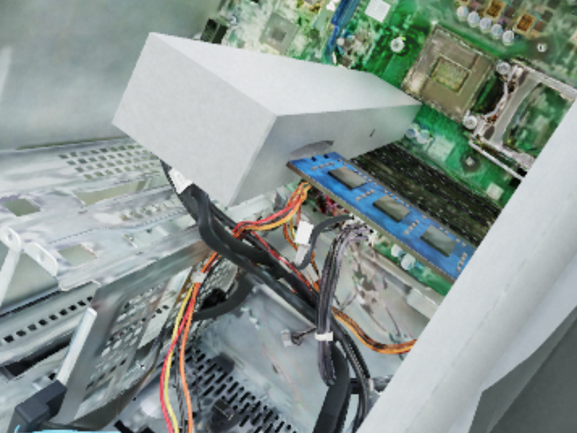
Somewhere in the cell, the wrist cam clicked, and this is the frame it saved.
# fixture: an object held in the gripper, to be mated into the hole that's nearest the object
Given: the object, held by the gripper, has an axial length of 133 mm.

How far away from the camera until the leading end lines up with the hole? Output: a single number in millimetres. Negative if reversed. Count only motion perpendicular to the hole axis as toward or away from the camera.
0.1
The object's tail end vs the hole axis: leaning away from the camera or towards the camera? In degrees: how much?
towards, 3.2 degrees
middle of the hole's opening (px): (313, 149)
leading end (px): (313, 157)
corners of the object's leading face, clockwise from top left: (287, 161), (335, 151), (333, 154), (285, 165)
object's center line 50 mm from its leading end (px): (462, 261)
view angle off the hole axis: 73.0 degrees
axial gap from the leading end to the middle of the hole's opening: 1.5 mm
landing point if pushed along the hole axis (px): (308, 155)
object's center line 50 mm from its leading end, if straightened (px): (463, 257)
